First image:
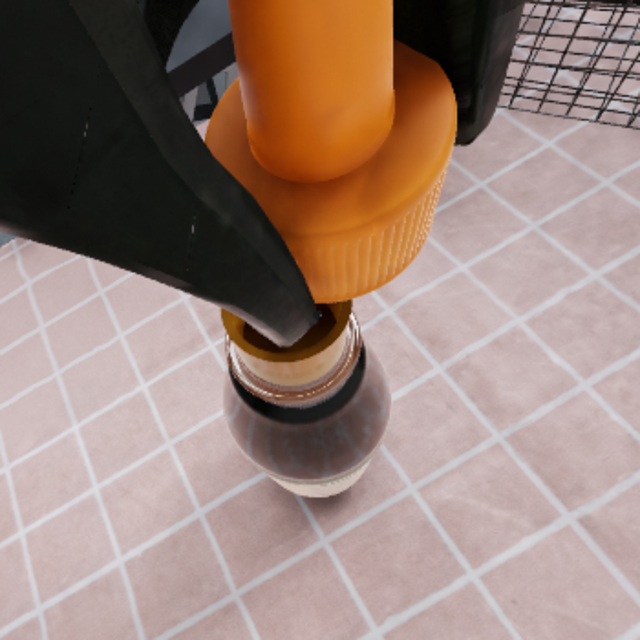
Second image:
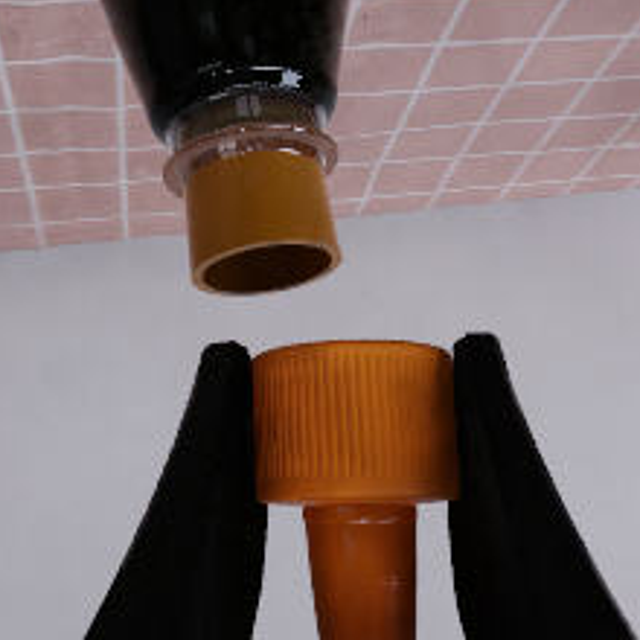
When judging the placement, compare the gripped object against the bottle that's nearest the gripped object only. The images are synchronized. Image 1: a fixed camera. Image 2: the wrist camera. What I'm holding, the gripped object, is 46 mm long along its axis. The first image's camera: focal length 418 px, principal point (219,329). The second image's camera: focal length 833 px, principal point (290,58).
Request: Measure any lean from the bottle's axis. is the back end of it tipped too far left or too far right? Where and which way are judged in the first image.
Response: left
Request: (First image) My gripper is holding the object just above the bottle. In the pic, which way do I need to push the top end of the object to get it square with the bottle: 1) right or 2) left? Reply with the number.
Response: 1
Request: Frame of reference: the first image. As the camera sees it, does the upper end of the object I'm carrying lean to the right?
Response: No
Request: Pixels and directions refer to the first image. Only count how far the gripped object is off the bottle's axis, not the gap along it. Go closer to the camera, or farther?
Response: Closer.
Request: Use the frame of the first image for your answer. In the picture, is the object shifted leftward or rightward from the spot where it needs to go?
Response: It's shifted rightward.
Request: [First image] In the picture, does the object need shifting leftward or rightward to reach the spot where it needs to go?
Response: It needs shifting leftward.
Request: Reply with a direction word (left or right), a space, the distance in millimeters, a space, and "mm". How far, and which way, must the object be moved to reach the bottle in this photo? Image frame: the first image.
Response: left 8.8 mm
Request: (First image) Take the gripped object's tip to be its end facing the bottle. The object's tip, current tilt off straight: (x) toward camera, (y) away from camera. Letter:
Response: y
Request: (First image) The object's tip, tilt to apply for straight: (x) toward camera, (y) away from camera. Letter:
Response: x
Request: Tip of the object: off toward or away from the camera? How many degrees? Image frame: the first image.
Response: Away, 8°
